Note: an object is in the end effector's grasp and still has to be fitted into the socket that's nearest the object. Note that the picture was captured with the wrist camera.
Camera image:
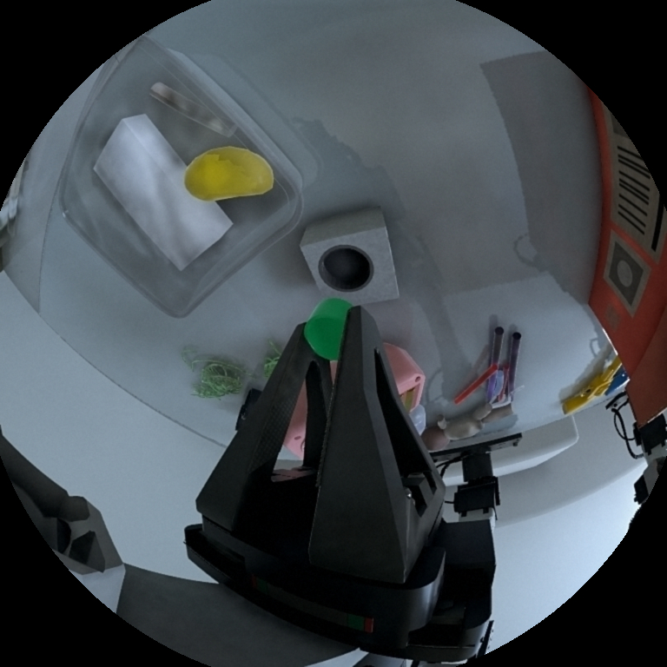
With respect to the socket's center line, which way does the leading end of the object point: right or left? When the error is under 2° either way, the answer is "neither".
Right

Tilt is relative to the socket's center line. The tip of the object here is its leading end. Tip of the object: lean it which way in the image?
Left

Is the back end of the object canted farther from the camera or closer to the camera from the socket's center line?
Closer

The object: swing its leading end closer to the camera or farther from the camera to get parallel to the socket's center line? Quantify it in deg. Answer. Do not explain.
Closer, 10°

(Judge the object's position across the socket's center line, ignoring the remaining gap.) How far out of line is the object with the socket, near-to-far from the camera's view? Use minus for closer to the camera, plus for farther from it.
+6.0 mm

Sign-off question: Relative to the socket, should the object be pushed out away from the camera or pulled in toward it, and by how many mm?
In toward the camera, 6.0 mm

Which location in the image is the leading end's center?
(338, 321)

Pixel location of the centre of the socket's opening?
(346, 269)

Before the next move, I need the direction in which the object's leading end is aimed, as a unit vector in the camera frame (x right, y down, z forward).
[0.26, -0.61, 0.75]

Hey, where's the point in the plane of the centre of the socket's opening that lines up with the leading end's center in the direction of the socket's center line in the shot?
(341, 279)
